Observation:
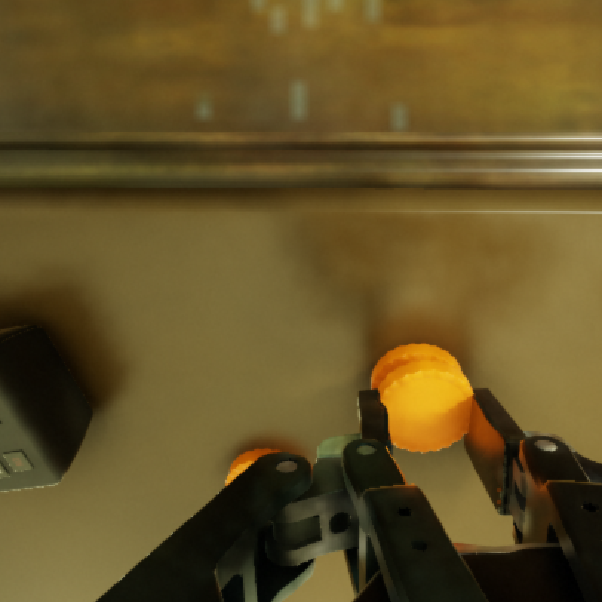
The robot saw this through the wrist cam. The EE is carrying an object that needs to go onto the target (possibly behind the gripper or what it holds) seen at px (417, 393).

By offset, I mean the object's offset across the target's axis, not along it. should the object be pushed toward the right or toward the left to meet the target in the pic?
toward the left
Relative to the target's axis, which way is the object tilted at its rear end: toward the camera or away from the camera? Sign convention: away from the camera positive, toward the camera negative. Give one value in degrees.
-2
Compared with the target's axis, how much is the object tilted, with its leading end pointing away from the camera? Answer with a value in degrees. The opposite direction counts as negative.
2
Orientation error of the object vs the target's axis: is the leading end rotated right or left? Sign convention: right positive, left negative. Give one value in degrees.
-4
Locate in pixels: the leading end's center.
(422, 401)
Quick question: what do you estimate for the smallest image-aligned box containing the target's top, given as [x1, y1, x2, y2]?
[371, 353, 465, 429]
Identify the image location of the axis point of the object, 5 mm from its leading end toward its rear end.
(425, 410)
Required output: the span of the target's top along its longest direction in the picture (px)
94
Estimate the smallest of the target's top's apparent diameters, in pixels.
75
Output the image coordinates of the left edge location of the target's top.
(370, 398)
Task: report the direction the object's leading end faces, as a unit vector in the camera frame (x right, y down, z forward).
[-0.03, -0.45, 0.89]
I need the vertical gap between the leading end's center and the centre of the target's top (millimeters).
7.0
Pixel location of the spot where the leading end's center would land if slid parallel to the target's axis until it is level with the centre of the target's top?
(421, 387)
